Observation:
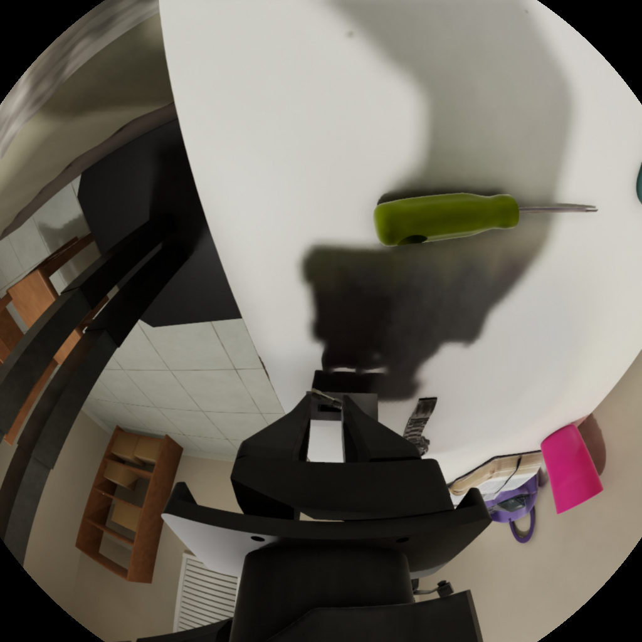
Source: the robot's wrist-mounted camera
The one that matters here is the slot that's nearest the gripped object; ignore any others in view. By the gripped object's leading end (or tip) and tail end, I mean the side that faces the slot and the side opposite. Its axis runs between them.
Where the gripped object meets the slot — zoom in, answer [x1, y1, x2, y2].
[260, 360, 360, 460]
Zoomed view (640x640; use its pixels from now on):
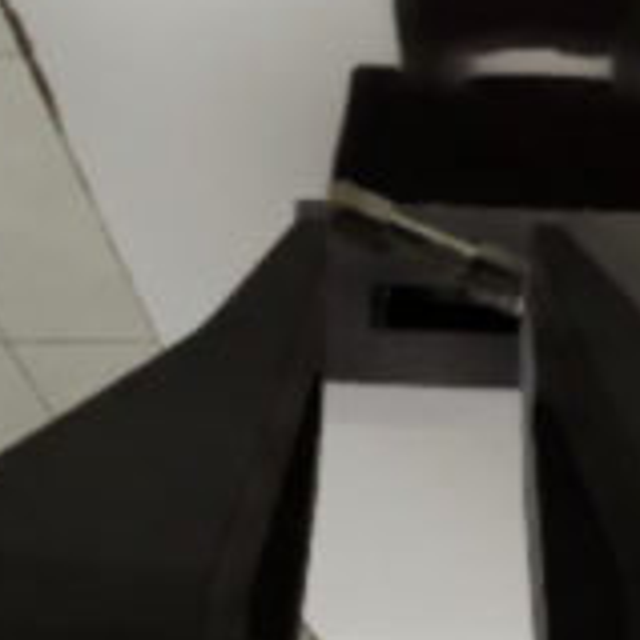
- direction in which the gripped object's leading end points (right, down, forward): [-0.03, 0.61, 0.79]
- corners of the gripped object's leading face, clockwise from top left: (339, 217), (529, 298), (518, 321), (328, 238)

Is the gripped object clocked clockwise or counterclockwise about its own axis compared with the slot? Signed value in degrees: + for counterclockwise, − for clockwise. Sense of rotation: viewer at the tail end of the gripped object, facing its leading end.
-23

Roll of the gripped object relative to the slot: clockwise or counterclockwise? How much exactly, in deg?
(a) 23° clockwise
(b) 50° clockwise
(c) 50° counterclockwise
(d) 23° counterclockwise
a
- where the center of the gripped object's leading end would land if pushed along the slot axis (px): (426, 277)
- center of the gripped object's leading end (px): (428, 269)

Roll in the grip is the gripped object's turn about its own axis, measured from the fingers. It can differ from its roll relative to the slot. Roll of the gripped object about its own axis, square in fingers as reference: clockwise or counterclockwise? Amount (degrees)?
23° clockwise

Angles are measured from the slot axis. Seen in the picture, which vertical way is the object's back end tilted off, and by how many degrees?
Up, 6°

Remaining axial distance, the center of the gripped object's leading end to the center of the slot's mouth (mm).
Can't tell exactly from nearly end-on: about 0 to 13 mm. A look from the side would help.
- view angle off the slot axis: 13°
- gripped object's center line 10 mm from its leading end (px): (433, 233)

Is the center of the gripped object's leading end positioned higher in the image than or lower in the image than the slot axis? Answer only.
higher

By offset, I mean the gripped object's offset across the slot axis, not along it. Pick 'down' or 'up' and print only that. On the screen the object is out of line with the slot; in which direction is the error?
up
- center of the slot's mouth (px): (494, 311)
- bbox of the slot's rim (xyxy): [386, 286, 601, 334]
